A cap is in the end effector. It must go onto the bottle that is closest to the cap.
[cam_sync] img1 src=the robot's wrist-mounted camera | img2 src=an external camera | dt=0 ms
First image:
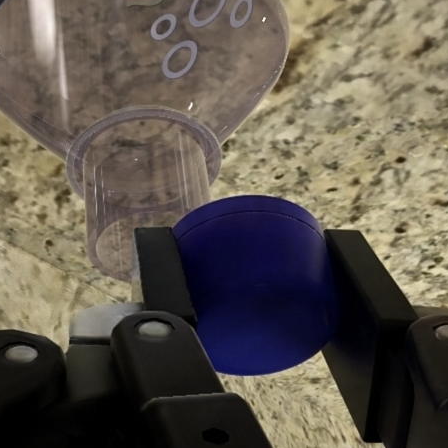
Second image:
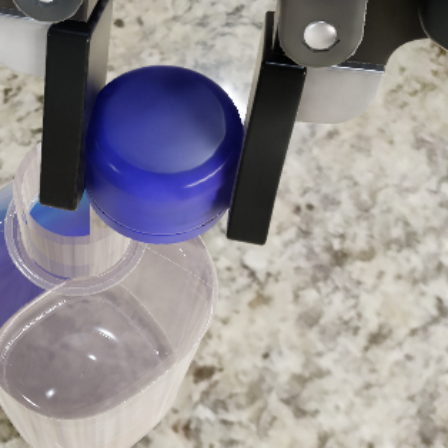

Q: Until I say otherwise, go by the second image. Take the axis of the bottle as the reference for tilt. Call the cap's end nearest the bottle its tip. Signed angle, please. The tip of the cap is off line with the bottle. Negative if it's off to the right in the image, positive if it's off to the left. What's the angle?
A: -2°
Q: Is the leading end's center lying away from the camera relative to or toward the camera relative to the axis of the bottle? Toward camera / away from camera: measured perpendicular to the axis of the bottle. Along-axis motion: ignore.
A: away
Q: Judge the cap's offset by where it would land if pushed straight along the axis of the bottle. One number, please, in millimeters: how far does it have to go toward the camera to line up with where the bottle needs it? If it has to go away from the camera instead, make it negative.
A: +1.4 mm
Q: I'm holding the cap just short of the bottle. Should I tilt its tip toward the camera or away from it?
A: Away from the camera.
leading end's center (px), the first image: (242, 249)
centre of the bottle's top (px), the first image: (152, 246)
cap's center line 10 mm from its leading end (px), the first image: (249, 292)
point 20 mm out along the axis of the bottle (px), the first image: (161, 335)
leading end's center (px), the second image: (159, 176)
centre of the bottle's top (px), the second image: (75, 187)
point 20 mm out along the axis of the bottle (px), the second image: (72, 140)
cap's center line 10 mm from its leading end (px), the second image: (161, 150)
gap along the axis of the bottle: 4.2 mm
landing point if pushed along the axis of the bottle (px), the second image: (157, 185)
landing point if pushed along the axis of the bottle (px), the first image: (239, 231)
